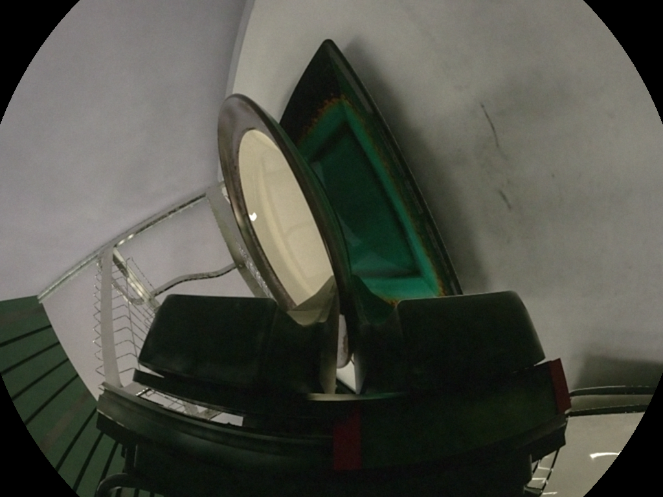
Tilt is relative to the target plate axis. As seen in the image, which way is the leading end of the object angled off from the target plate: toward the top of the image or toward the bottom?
bottom

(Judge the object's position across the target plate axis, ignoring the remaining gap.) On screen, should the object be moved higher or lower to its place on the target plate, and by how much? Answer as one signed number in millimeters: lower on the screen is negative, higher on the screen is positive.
-16.2 mm

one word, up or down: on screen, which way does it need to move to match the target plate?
down

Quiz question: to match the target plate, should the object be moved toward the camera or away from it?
Toward it

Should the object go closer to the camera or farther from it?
Closer

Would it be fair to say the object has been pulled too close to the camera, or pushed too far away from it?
pushed
